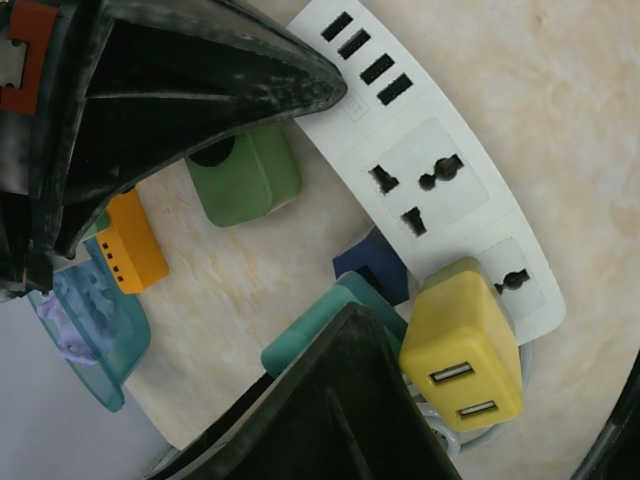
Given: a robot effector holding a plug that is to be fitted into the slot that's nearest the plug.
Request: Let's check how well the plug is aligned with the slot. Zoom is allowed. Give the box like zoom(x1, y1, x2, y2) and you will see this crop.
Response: zoom(340, 250, 440, 350)
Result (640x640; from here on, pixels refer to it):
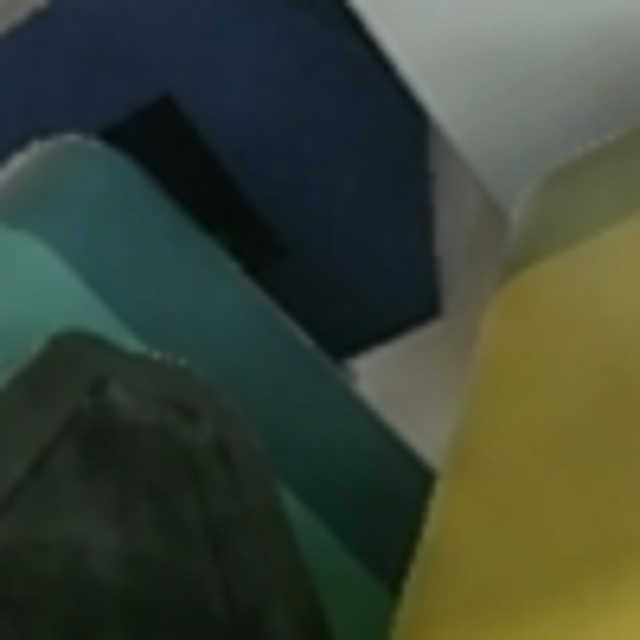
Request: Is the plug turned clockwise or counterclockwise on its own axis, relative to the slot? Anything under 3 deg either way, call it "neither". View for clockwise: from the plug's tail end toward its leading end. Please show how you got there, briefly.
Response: Across its leading end, its midline runs from [203, 242] to [340, 382]
Matched to the slot, that would run from [217, 232] to [325, 390]
So it's rolled about 12° counterclockwise
Final answer: counterclockwise
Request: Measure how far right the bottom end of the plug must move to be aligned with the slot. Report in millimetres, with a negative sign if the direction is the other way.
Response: -8.9
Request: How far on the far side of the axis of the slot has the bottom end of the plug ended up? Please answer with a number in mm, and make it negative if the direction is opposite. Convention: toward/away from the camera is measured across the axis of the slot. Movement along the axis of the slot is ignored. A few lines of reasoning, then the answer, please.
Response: Leading end at [272, 312], slot at [192, 194]
Gap along the axis ≈ 1.4 mm
Pushed straight in, it lands at [277, 301]
Its miss has a component of 57.1 px away from the camera
Scale that way ≈ 11.54 px/mm
Offset = 57.1 / 11.54 = 4.9 mm
Final answer: +4.9
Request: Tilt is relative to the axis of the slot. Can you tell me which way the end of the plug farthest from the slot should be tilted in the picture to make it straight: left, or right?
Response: Right
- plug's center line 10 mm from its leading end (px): [223, 384]
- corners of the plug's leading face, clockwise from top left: [180, 262], [226, 222], [364, 363], [315, 400]
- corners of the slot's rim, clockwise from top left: [94, 134], [167, 91], [290, 254], [215, 293]
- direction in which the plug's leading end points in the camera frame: [0.49, -0.33, 0.81]
